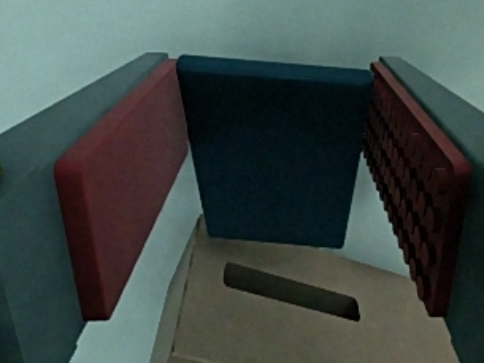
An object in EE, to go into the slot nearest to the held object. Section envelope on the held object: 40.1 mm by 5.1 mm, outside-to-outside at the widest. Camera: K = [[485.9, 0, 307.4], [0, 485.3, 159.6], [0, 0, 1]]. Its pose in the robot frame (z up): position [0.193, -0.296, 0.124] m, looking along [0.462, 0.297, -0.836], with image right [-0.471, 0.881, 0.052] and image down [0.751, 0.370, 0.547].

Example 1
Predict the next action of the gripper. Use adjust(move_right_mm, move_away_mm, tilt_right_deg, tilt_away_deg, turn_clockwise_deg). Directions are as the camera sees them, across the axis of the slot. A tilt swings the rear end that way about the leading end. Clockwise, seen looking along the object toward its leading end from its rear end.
adjust(13.0, -1.6, 14, 23, -4)
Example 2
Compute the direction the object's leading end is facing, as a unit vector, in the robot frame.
[0.87, 0.43, -0.26]
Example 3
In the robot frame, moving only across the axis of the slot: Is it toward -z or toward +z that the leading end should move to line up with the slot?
+z
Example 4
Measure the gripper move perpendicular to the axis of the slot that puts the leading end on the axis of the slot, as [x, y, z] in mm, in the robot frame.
[-0.7, 11.4, 6.4]
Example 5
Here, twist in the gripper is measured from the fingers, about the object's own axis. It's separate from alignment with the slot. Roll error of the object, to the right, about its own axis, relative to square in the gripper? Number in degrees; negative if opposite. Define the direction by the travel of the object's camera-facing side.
-6
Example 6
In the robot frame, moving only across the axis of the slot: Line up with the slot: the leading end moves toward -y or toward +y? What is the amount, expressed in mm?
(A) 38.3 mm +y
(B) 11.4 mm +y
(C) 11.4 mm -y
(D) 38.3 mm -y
B
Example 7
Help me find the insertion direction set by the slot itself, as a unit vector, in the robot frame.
[1.00, 0.06, 0.00]
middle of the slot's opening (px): [294, 292]
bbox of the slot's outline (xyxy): [222, 260, 361, 323]
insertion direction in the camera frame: [-0.42, 0.77, 0.48]
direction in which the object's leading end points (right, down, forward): [-0.04, 0.67, 0.74]
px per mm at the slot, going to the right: 3.3
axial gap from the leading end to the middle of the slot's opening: 12.8 mm
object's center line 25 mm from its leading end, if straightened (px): [311, 173]
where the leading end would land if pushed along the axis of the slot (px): [259, 266]
